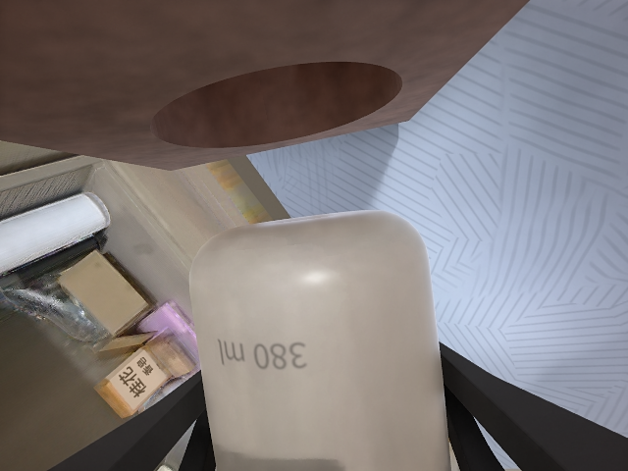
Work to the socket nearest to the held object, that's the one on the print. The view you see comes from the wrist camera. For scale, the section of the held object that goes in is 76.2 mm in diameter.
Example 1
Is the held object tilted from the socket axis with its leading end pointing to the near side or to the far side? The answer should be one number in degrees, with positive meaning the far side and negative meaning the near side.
0
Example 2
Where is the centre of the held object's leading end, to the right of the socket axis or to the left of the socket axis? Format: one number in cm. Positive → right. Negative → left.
0.08
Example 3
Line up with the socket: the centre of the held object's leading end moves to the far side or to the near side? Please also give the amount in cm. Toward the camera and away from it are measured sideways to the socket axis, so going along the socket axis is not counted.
far side, 0.78 cm
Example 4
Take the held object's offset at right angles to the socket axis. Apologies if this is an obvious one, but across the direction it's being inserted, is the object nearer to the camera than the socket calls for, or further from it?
nearer
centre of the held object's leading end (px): (303, 218)
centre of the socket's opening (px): (280, 117)
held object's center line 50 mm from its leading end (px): (322, 363)
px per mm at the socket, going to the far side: 0.8
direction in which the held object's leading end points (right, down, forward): [-0.13, -0.99, -0.09]
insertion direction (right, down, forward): [-0.19, -0.98, -0.10]
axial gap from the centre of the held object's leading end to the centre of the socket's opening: 3.50 cm
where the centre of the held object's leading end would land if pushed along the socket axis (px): (281, 110)
